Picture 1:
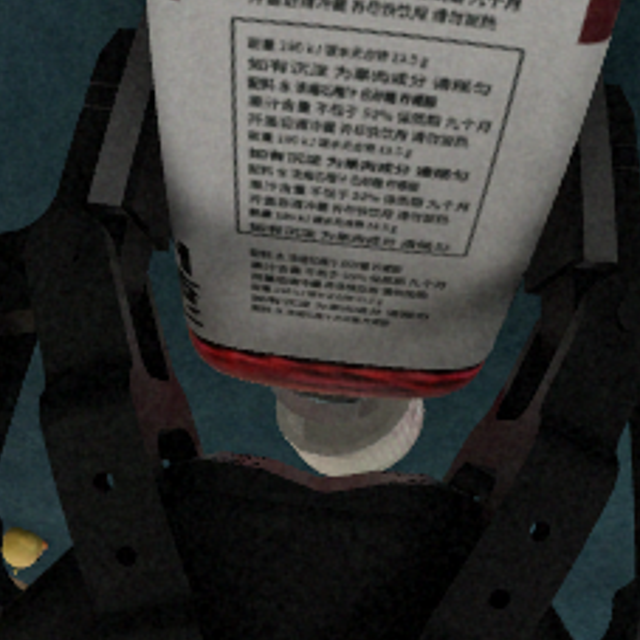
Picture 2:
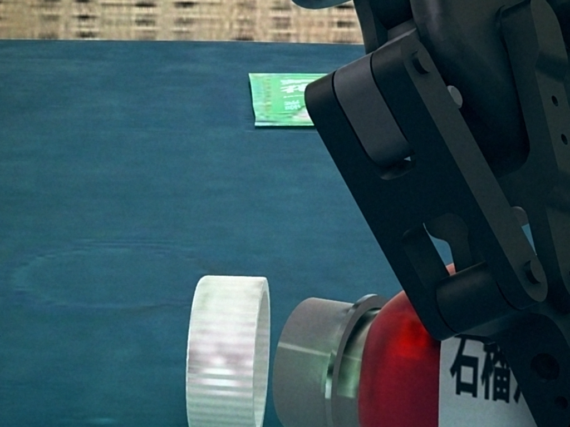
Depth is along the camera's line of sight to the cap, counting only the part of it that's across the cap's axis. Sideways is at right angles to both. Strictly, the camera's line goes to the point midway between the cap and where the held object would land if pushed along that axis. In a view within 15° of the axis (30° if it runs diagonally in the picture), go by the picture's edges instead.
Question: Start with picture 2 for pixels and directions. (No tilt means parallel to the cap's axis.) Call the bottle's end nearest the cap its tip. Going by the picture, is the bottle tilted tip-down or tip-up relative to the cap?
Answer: tip-up

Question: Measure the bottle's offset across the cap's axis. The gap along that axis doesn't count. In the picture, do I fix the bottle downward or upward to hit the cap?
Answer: Fix it upward in the picture.

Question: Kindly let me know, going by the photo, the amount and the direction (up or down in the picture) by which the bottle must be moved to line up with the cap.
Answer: Up, 0.6 mm

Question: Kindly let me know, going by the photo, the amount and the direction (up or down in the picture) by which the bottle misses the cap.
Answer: Down, 0.6 mm

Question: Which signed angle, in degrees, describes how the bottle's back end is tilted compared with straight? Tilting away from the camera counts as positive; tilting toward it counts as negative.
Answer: -22°
